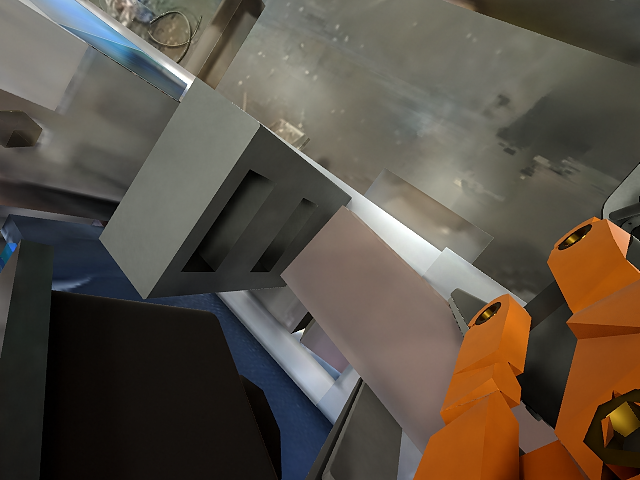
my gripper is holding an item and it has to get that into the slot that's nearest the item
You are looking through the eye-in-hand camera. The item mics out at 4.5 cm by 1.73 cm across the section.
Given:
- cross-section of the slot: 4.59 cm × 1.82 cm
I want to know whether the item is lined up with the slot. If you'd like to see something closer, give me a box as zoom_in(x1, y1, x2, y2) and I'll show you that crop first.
zoom_in(180, 90, 480, 390)
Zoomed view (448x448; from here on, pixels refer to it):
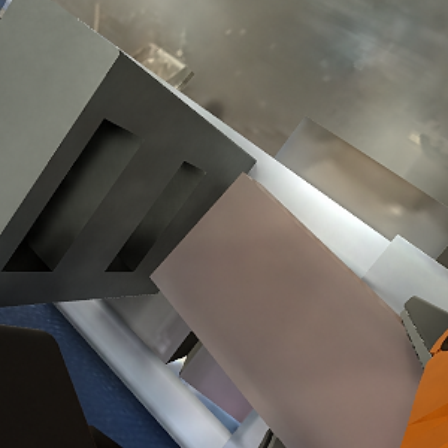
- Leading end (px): (206, 229)
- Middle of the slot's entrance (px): (157, 220)
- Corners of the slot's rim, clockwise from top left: (184, 160), (206, 172), (133, 272), (104, 271)
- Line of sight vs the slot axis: 63.6°
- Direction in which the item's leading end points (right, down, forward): [-0.62, -0.67, 0.40]
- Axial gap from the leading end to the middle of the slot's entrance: 16.4 mm
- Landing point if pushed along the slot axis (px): (172, 200)
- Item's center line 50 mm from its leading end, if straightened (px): (328, 334)
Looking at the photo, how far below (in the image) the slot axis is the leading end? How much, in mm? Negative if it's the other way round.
-8.8
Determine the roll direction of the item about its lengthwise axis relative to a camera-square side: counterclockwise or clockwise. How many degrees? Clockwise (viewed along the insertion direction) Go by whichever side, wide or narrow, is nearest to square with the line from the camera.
Counterclockwise, 13.6°
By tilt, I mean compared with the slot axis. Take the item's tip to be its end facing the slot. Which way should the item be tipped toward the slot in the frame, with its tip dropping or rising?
dropping
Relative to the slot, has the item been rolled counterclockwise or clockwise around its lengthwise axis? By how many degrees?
Counterclockwise, 0.4°
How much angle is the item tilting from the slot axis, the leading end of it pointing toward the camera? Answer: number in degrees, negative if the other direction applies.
-2.1
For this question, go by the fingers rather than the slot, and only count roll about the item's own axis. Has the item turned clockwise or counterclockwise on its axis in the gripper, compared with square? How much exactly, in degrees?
Clockwise, 0.3°
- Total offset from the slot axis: 9.0 mm
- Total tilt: 6.5°
